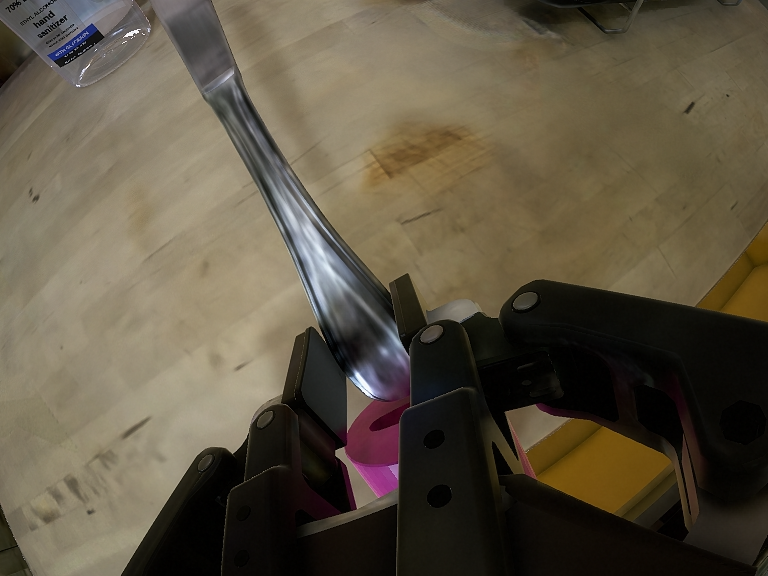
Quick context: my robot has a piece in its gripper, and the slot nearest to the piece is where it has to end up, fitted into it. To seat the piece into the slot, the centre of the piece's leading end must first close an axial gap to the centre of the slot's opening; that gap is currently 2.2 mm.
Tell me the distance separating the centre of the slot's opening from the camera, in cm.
12.6 cm

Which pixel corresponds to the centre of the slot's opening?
(412, 408)

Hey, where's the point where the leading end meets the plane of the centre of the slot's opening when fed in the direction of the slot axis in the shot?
(410, 401)

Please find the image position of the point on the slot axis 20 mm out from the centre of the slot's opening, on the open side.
(382, 358)

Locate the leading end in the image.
(407, 396)

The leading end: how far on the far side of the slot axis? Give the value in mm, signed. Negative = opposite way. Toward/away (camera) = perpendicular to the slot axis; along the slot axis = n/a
+6

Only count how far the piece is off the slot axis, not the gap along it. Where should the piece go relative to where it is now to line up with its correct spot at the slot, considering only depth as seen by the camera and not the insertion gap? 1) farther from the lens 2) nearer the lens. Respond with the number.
2

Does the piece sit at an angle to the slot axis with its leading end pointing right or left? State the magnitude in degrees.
Right, 1.1 degrees

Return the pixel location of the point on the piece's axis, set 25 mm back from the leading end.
(369, 335)

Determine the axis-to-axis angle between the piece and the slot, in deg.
1.1 degrees
